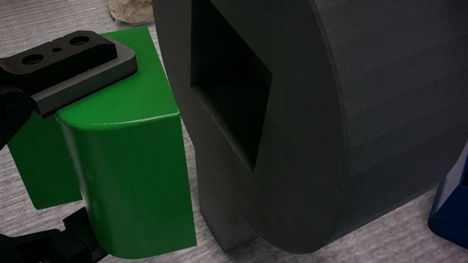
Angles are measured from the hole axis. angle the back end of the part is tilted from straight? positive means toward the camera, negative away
-10°
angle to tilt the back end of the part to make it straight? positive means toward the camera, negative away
+10°
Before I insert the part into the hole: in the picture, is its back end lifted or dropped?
Lifted
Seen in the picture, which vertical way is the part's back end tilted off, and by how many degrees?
Up, 8°
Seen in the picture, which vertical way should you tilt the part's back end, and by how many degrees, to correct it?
Down, 8°
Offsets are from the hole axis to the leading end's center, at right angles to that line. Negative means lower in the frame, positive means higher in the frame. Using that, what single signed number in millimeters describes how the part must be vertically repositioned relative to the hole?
+12.7 mm
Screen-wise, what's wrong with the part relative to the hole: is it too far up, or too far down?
It's too far down on the screen.
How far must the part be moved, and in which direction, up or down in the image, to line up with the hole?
12.7 mm up
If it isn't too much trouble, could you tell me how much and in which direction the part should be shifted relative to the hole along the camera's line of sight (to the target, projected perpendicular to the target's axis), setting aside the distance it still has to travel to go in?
16.1 mm away from the camera
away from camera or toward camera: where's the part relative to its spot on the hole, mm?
toward camera, 16.1 mm
